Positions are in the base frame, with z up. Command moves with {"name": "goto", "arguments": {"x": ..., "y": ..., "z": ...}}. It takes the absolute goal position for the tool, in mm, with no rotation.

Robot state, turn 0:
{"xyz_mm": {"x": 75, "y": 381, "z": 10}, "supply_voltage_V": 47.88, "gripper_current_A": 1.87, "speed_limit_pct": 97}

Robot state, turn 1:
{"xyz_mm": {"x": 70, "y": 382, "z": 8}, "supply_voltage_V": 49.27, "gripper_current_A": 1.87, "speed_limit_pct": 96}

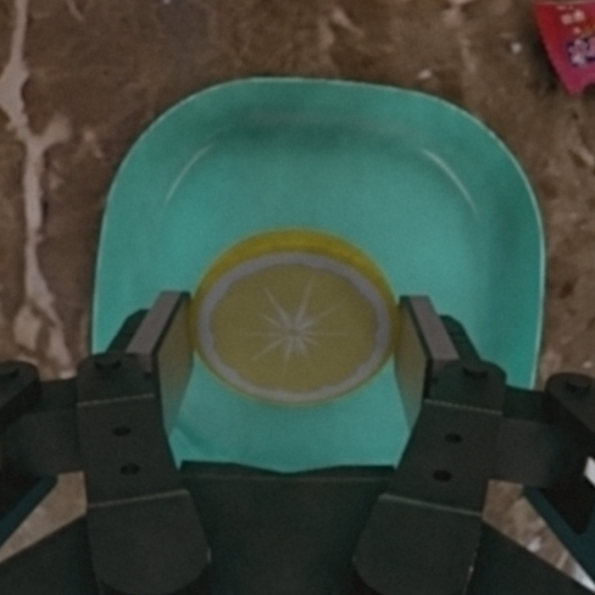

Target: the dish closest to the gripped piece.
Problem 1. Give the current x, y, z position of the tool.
{"x": 70, "y": 382, "z": 8}
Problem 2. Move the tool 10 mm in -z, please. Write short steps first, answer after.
Now at {"x": 70, "y": 382, "z": 8}
Move by {"x": 0, "y": 0, "z": -10}
x: 70 + 0 = 70
y: 382 + 0 = 382
z: 8 - 10 = -2
So: {"name": "goto", "arguments": {"x": 70, "y": 382, "z": -2}}
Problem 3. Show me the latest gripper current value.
1.87 A
